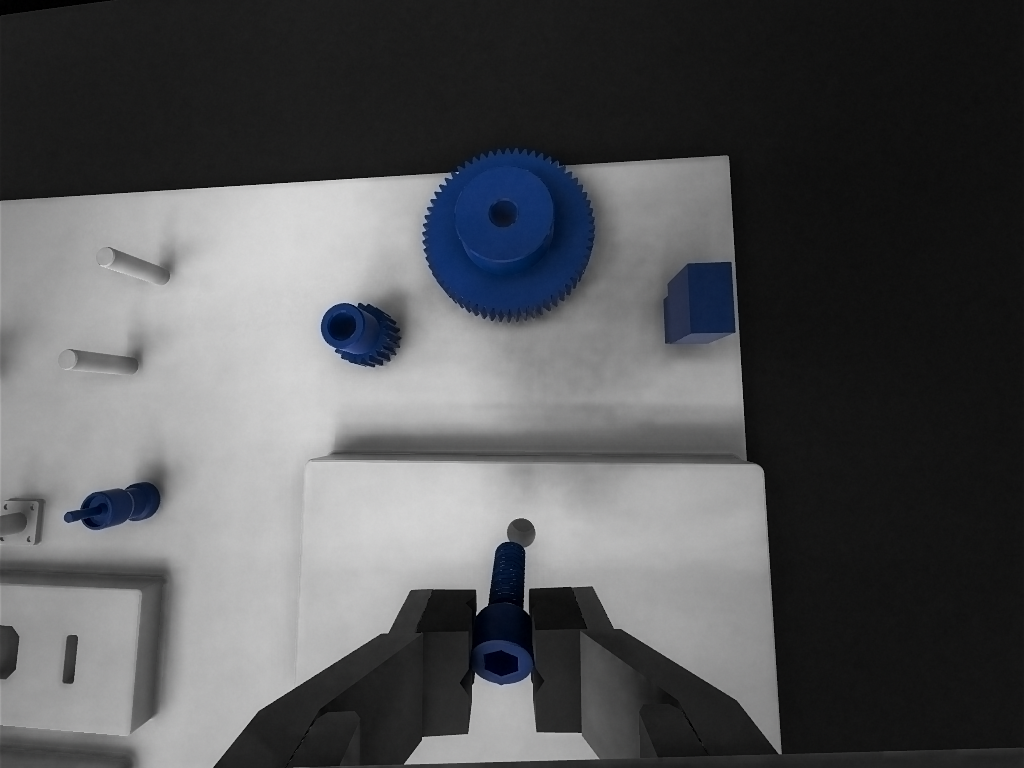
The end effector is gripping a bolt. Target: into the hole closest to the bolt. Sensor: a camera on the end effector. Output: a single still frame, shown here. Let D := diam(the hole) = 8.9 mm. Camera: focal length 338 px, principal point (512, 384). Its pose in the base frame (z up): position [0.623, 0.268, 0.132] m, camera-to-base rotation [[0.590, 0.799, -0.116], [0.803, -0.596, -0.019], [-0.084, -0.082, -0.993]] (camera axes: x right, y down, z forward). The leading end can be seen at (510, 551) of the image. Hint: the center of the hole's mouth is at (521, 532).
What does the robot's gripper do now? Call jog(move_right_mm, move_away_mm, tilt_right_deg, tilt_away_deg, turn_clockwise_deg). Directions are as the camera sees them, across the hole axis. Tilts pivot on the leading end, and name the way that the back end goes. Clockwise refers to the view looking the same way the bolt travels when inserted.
jog(2.1, 0.0, -5, -23, 0)
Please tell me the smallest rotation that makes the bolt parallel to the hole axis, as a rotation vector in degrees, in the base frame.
[-13, -19, 0]
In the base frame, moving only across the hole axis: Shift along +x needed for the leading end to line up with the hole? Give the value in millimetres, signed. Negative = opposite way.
1.5
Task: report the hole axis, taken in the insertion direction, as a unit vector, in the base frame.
[0.00, 0.00, -1.00]
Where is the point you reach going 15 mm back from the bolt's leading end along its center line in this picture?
(506, 602)
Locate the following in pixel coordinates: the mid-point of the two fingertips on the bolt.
(502, 616)
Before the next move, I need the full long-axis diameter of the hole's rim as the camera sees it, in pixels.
29
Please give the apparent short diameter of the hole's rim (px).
27
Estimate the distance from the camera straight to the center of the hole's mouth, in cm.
11.9 cm
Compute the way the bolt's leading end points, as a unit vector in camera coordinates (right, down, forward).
[0.06, -0.31, 0.95]
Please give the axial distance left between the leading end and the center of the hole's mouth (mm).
16.0
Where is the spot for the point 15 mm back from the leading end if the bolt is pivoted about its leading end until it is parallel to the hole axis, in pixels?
(504, 578)
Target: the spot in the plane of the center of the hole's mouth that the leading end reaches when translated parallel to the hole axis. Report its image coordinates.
(514, 531)
